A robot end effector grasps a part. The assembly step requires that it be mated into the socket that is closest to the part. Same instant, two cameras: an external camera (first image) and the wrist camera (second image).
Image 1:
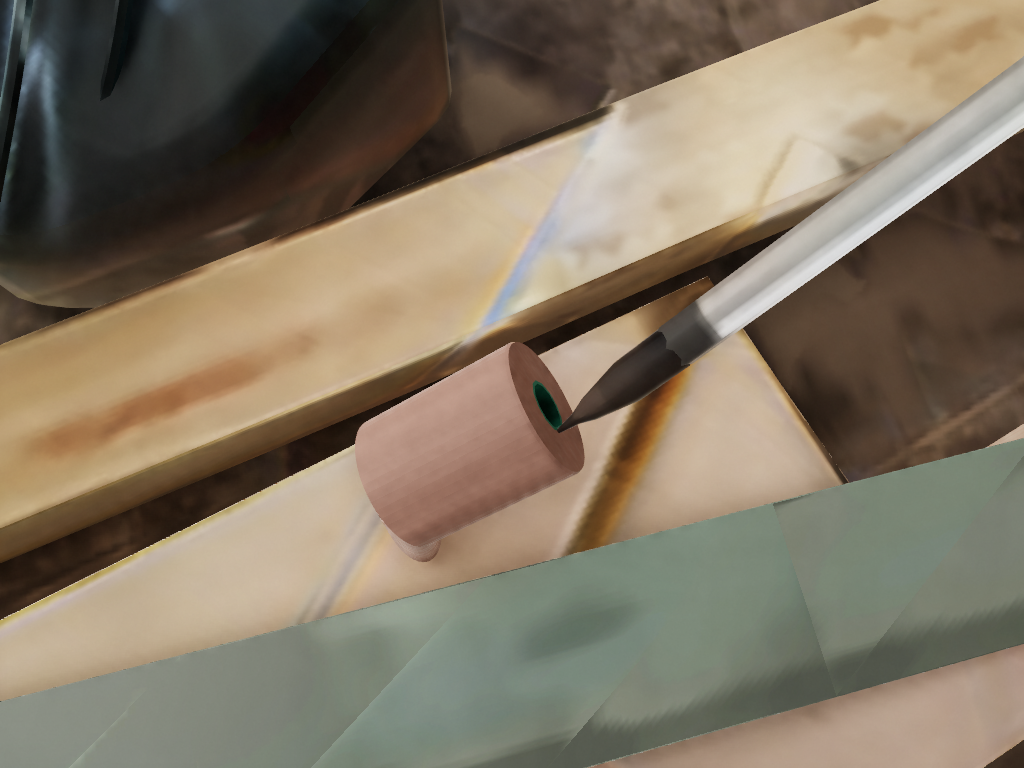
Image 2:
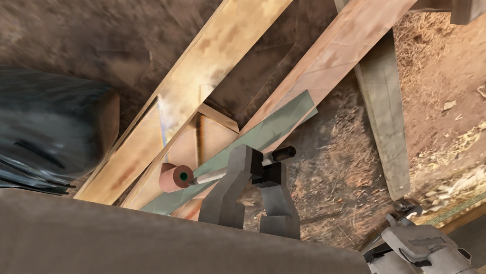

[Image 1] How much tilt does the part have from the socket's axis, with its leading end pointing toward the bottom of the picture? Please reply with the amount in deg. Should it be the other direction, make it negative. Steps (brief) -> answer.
Leading end at (558, 431)
50 mm back along its center line: (809, 248)
If it were straight, that would be at (837, 291)
The difference has a component of 51.0 px toward the top of the picture
At about 6.61 px/mm, that's 51.0 / 6.61 = 7.7 mm
Its rear end leans asin(7.7 / 50) = 9° that way, so its leading end points toward the bottom of the picture
Answer: +9
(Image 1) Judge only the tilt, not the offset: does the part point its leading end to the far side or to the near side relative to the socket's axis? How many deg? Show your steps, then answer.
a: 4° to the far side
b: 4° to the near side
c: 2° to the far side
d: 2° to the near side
If it were straight, the part would be seen about 73° from end-on
It's seen about 69° from end-on
Its rear end leans 73 - 69 = 4° to the near side, so its leading end points to the far side
Answer: a
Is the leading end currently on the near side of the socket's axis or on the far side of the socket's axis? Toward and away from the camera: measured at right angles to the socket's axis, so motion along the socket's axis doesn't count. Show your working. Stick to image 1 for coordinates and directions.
Image 1: leading end at (558, 431), socket at (547, 405)
Image 2: leading end at (187, 183), socket at (183, 176)
Let g be the gap along the axis, d the offset away from image 1's camera, and s the offset downward in image 1
s ≈ 4.8 mm
In image 1 it looks -0.4 mm out along the axis: 0.96 g + 0.29 d = -0.4
In image 2 it looks 9.4 mm across the axis (down is positive): -0.87 d + 0.49 s = 9.4
Solving: g = 2.0 mm, d = -8.1 mm
Answer: near side
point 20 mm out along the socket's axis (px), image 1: (646, 355)
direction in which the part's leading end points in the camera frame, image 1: [-0.74, 0.57, 0.37]
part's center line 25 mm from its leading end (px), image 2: (197, 180)
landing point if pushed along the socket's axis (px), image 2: (186, 184)
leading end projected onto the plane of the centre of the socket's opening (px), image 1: (547, 436)
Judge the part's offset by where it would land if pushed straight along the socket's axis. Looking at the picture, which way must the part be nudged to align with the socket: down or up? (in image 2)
Up
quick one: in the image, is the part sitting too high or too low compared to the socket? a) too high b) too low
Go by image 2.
b
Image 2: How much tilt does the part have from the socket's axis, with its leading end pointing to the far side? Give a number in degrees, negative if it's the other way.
+10
